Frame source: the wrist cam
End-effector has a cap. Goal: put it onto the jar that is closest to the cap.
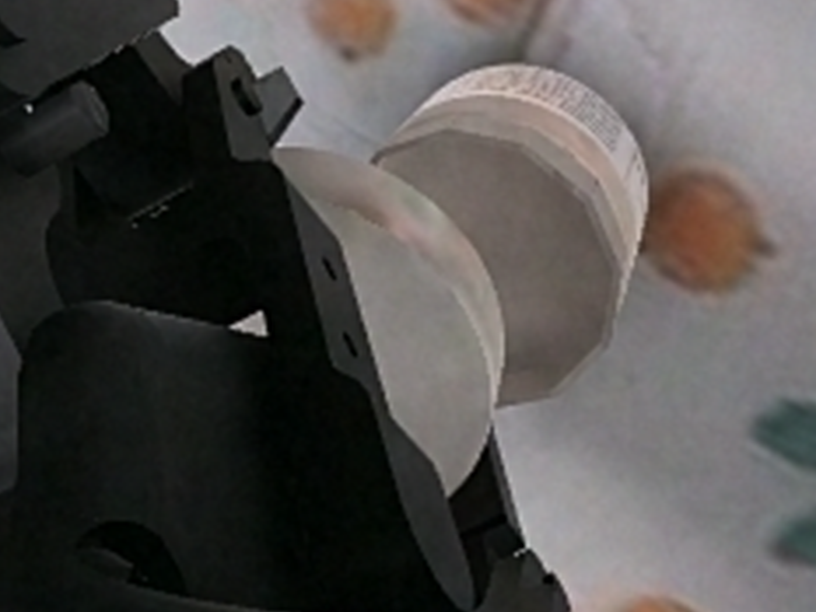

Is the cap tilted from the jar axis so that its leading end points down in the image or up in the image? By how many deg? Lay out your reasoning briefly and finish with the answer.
Leading end at (310, 318)
10 mm back along its center line: (291, 360)
If it were straight, that would be at (284, 349)
The difference has a component of 9.6 px down in the image
At about 6.76 px/mm, that's 9.6 / 6.76 = 1.4 mm
Its tail end leans asin(1.4 / 10) = 8° that way, so its leading end points up in the image
Answer: up, 8 deg
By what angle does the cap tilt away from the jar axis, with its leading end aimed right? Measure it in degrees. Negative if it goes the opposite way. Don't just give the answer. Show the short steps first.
Leading end at (310, 318)
10 mm back along its center line: (291, 360)
If it were straight, that would be at (284, 349)
The difference has a component of 7.2 px right
At about 6.96 px/mm, that's 7.2 / 6.96 = 1.0 mm
Its tail end leans asin(1.0 / 10) = 6° that way, so its leading end points left
Answer: -6
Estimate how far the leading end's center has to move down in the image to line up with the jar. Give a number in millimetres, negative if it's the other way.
2.9
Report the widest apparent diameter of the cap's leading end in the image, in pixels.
387 px
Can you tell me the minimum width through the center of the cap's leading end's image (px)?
310 px
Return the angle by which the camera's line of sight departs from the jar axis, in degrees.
27 deg
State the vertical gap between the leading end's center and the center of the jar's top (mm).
31.5 mm
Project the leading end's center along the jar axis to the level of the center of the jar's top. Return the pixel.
(376, 239)
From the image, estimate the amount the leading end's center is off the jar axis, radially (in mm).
15.9 mm
